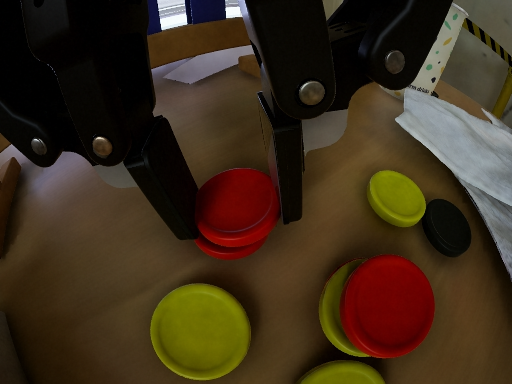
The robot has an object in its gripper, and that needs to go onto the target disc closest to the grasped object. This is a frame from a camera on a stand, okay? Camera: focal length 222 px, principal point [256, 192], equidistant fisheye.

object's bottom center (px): [238, 208]
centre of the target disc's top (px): [229, 216]
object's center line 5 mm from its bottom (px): [235, 200]
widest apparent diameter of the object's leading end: 87 px
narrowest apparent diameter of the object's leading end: 69 px
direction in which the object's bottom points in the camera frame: [0.13, 0.64, 0.75]
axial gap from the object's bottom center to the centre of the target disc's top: 4 mm
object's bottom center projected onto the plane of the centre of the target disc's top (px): [238, 215]
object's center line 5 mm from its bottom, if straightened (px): [236, 199]
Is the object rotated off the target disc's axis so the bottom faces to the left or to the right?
right
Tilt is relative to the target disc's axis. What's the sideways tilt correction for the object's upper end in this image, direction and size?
Right, 7°
